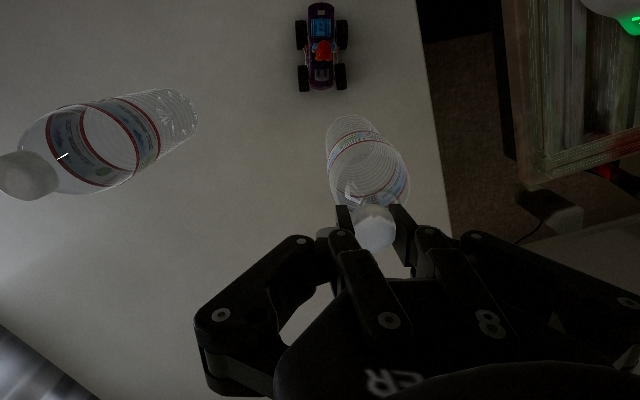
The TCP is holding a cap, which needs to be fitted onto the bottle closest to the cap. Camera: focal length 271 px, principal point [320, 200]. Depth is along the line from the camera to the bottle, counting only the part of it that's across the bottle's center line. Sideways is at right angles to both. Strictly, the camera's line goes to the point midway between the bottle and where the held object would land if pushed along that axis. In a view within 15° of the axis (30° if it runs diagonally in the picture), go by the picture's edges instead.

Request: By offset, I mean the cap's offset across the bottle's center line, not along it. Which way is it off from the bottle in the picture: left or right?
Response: Left
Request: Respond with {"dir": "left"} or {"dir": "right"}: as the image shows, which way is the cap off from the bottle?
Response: {"dir": "left"}
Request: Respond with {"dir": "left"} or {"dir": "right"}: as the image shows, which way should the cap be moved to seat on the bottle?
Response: {"dir": "right"}
